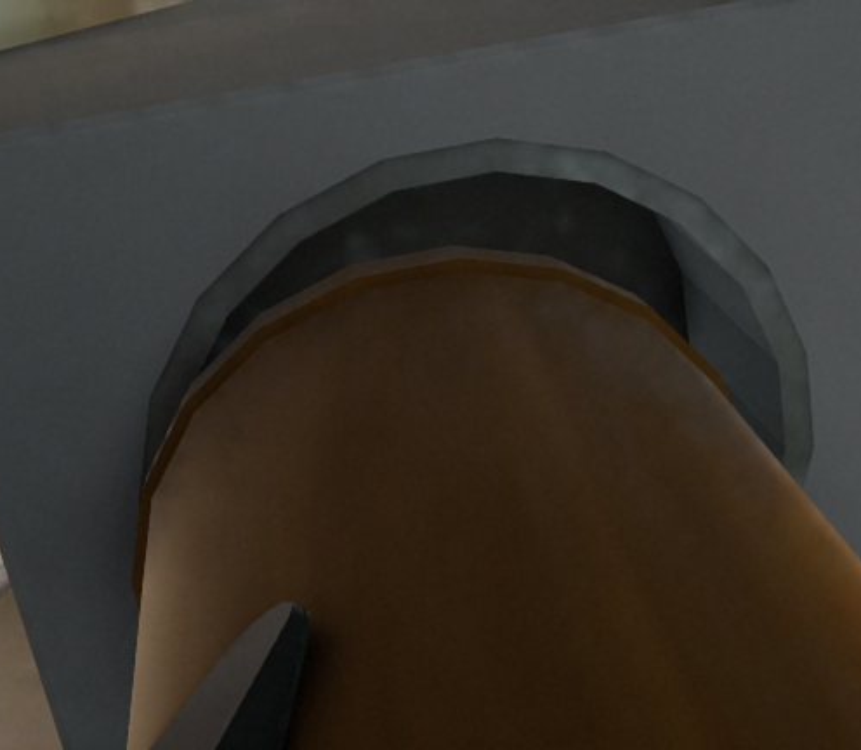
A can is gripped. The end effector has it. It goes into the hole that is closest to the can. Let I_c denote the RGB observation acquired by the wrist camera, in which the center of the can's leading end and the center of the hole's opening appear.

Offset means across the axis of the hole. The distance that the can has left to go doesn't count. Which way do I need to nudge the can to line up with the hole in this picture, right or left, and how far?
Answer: Right, 7.0 mm
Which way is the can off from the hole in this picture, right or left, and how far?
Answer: Left, 7.0 mm
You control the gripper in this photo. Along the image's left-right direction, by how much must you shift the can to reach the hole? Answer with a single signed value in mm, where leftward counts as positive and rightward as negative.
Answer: -7.0 mm
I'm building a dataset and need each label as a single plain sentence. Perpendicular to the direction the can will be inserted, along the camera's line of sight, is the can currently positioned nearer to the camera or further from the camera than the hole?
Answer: It is positioned further from the camera.
